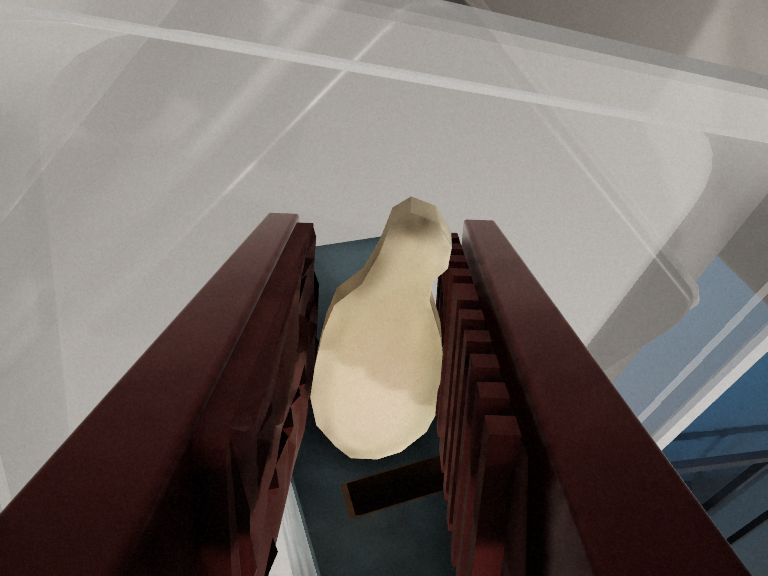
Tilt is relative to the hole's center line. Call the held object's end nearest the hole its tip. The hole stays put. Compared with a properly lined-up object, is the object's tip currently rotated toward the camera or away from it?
The tip is rotated 13° toward the camera.
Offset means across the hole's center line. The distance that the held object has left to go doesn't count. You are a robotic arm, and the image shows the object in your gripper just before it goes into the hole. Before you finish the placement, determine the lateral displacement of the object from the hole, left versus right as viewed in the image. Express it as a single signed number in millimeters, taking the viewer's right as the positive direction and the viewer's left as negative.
-6.7 mm
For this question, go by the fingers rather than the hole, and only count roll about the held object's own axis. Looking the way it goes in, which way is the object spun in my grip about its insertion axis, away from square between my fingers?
Counterclockwise
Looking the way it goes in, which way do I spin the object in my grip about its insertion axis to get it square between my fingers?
Clockwise
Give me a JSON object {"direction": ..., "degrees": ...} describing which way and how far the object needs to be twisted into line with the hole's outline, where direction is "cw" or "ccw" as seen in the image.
{"direction": "ccw", "degrees": 18}
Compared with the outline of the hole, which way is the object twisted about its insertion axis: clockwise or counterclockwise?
It's twisted clockwise.
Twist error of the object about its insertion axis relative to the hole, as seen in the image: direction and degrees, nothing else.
clockwise 18°
